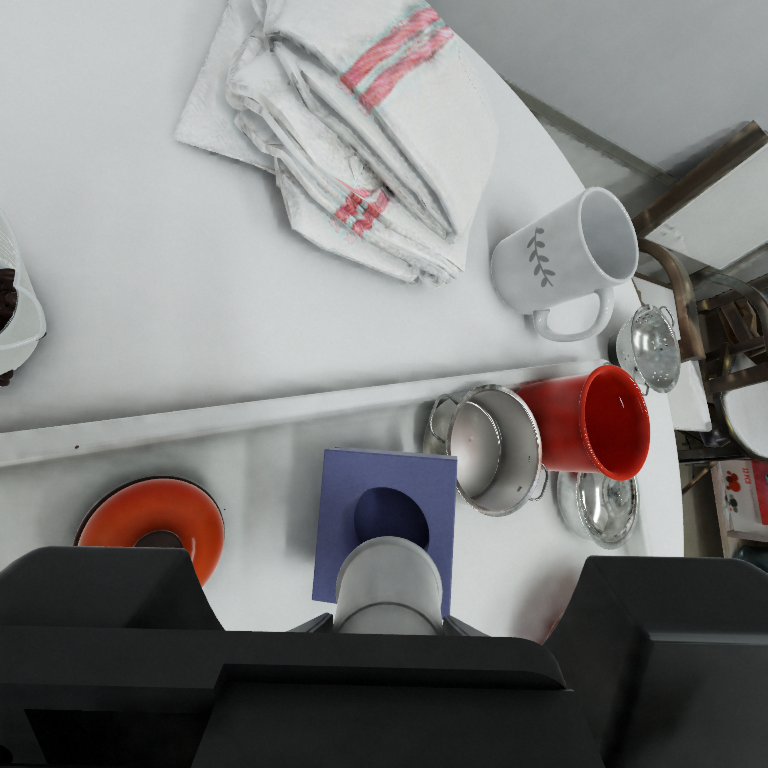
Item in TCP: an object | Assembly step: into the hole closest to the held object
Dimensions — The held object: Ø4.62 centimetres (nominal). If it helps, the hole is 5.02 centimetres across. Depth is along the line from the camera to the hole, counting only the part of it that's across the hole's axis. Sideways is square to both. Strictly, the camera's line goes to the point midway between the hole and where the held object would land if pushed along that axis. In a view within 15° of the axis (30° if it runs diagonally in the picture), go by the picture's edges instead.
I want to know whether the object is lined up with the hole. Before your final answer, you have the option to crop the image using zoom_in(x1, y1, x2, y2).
zoom_in(290, 410, 560, 680)
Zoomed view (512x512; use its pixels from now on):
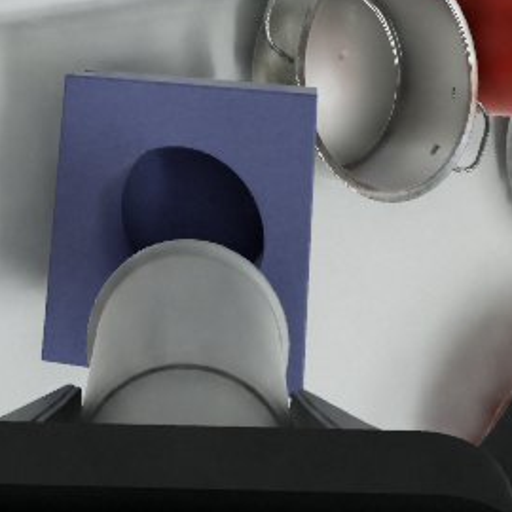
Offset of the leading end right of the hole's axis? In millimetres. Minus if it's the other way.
+15.1
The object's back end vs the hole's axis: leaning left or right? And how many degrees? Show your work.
Leading end at (187, 339)
30 mm back along its center line: (186, 409)
If it were straight, that would be at (163, 396)
The difference has a component of 26.8 px right
At about 5.41 px/mm, that's 26.8 / 5.41 = 5.0 mm
Its back end leans asin(5.0 / 30) = 10° that way, so its leading end points left
So: right, 10°
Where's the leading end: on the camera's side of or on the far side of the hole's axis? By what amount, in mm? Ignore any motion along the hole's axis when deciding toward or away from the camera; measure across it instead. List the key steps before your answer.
Leading end at (187, 339), hole at (175, 237)
Gap along the axis ≈ 37.4 mm
Pushed straight in, it lands at (208, 289)
Its miss has a component of 25.6 px away from the camera
Scale that way ≈ 3.6 px/mm
Offset = 25.6 / 3.6 = 7.1 mm
So: far side, 7.1 mm
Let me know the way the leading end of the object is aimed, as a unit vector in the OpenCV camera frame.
[0.02, 0.05, 1.00]
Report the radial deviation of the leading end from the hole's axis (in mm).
16.7 mm
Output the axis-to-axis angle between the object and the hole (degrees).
10°
